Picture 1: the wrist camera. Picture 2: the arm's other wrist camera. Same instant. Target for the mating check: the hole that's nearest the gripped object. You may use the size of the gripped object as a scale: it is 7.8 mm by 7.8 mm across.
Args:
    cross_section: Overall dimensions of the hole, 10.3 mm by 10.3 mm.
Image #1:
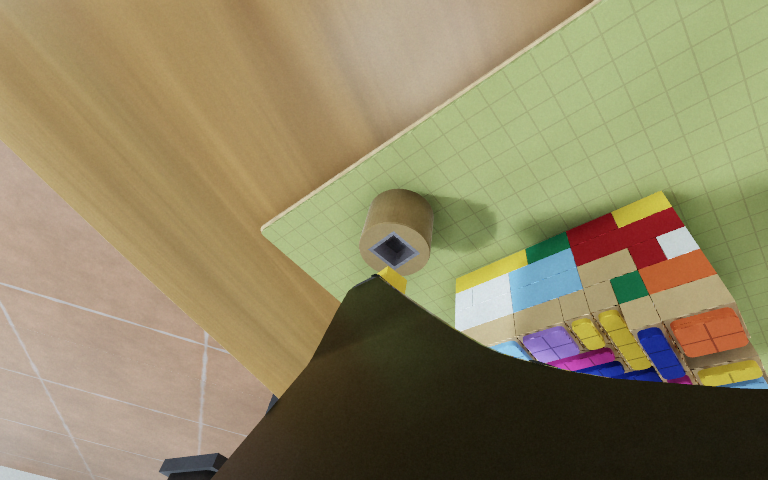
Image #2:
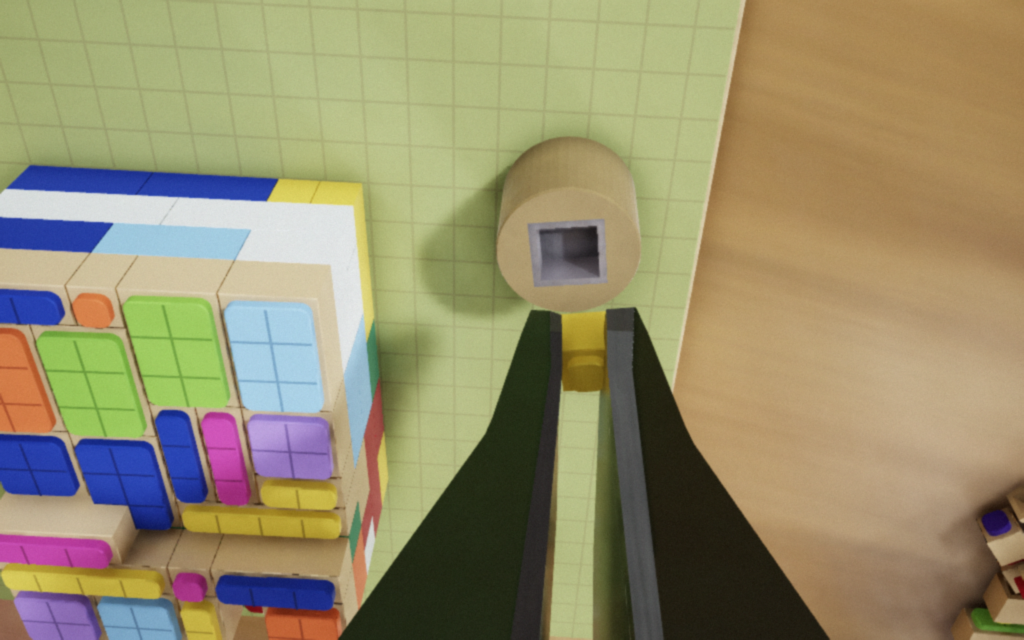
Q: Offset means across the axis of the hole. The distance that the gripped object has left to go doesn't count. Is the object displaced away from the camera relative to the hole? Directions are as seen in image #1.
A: No
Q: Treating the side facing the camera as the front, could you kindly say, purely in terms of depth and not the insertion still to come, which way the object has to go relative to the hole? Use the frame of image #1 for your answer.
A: Toward the back
